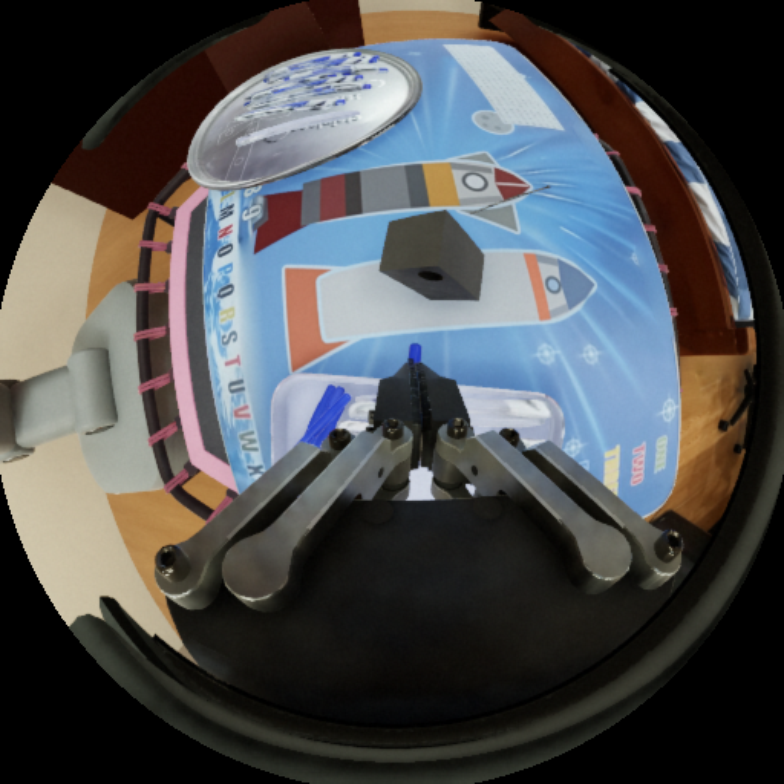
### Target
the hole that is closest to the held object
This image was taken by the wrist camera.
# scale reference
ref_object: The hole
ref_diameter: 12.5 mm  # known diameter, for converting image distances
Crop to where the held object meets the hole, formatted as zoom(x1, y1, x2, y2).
zoom(350, 230, 510, 390)
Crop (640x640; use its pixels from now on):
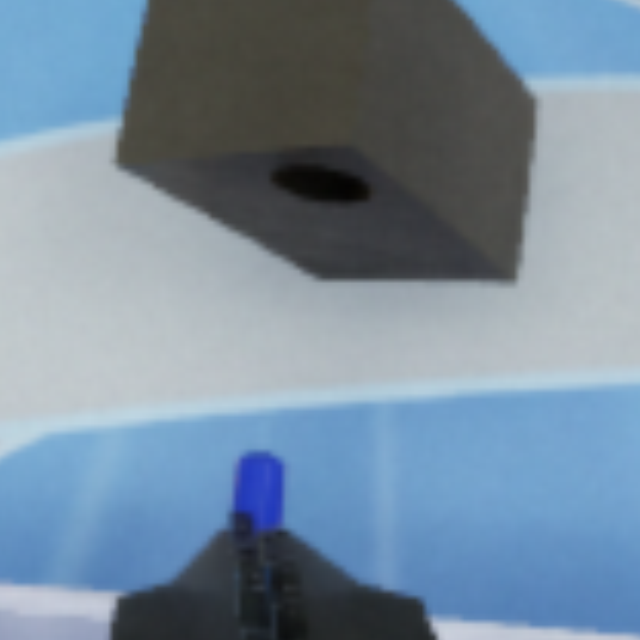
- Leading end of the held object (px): (261, 454)
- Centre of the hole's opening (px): (322, 185)
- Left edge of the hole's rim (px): (270, 177)
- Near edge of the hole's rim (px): (325, 167)
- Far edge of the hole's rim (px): (319, 201)
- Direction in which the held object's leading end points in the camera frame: [0.08, -0.99, -0.09]
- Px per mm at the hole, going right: 8.2
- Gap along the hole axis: 34 mm
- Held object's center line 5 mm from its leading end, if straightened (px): (254, 494)
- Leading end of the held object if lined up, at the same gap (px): (277, 455)

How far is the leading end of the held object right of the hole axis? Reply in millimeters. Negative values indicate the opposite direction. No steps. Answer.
-2

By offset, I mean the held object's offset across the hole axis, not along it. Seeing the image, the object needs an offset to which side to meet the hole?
The right

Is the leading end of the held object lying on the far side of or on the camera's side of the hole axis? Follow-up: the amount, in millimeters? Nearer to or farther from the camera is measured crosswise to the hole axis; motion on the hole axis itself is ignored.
Can't tell exactly from this view: probably between 0 mm and 10 mm to the far side. I'd look again from closer, or from another side.

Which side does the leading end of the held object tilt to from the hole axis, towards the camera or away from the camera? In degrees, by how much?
Can't tell exactly from this view: somewhere between 20.0 degrees towards and 8.0 degrees away. I'd look again from closer, or from another side.
